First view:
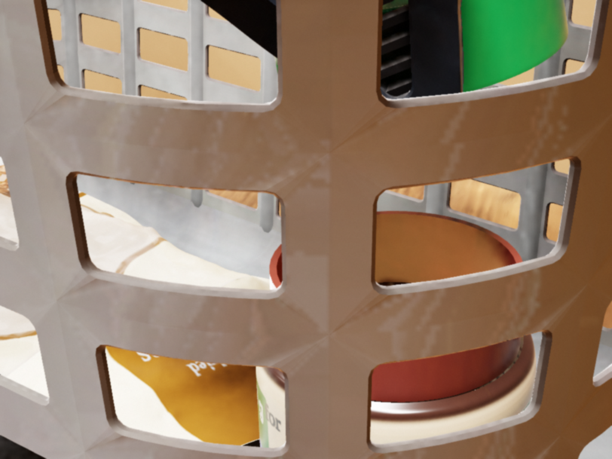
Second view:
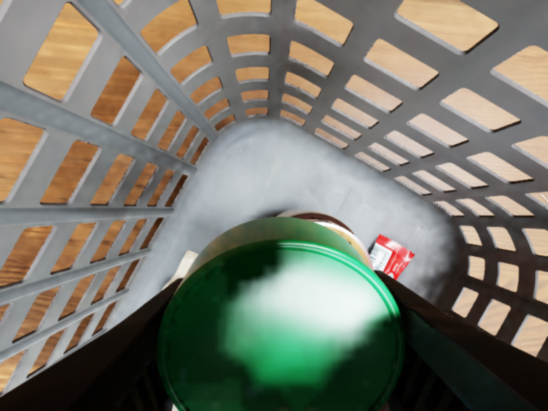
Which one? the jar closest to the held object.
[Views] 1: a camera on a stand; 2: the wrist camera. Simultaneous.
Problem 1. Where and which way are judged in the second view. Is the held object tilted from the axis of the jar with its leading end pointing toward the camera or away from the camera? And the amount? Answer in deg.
Toward, 9.9 degrees
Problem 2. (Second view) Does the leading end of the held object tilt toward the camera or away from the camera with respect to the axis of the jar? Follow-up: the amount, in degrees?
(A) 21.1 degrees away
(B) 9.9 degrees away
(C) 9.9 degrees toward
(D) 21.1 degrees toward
C
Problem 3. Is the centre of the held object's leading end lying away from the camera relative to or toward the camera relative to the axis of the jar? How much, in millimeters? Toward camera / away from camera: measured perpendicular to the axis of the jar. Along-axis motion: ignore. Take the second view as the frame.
Toward, 10.1 mm
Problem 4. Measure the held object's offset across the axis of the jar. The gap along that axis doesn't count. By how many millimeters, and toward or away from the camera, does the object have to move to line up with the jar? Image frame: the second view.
10.1 mm away from the camera.
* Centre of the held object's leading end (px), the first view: [421, 52]
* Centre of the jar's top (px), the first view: [396, 265]
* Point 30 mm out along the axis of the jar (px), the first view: [397, 145]
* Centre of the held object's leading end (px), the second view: [278, 311]
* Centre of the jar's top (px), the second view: [317, 278]
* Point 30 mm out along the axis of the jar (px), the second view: [331, 302]
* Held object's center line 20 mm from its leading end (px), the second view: [282, 357]
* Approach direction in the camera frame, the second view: [-0.02, -0.03, 1.00]
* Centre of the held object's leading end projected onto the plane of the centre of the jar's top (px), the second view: [275, 272]
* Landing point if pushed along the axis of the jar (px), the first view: [417, 225]
